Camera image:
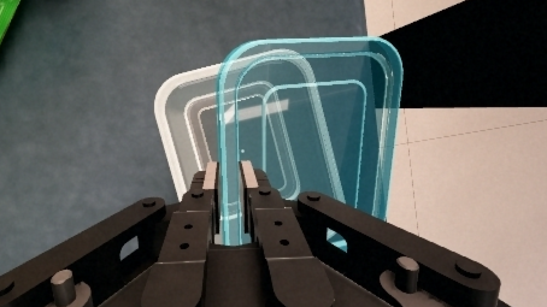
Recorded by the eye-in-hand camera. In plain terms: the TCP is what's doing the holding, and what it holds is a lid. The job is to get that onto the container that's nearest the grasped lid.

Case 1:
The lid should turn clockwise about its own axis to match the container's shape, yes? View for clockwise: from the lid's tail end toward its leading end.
no

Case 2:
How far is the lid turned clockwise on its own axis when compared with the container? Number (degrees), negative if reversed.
+10.7

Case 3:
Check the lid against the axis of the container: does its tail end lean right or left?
right

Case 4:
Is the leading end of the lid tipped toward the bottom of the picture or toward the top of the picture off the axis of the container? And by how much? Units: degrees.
up, 11.2°

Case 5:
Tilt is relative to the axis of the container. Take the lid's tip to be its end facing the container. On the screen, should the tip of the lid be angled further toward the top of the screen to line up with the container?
No

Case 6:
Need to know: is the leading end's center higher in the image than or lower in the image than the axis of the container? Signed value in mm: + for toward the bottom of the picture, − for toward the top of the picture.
-5

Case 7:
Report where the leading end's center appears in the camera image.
(309, 158)

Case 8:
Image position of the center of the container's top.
(254, 160)

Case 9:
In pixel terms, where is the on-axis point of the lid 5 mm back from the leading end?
(313, 160)

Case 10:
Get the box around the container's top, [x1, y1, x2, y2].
[154, 50, 345, 271]

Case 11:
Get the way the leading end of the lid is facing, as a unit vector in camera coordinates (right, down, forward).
[-0.27, -0.23, 0.93]

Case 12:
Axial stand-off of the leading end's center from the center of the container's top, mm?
Can't tell exactly from nearly end-on: probably 12 to 33 mm. A side view would help.

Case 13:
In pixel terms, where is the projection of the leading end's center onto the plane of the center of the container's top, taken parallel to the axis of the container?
(296, 152)
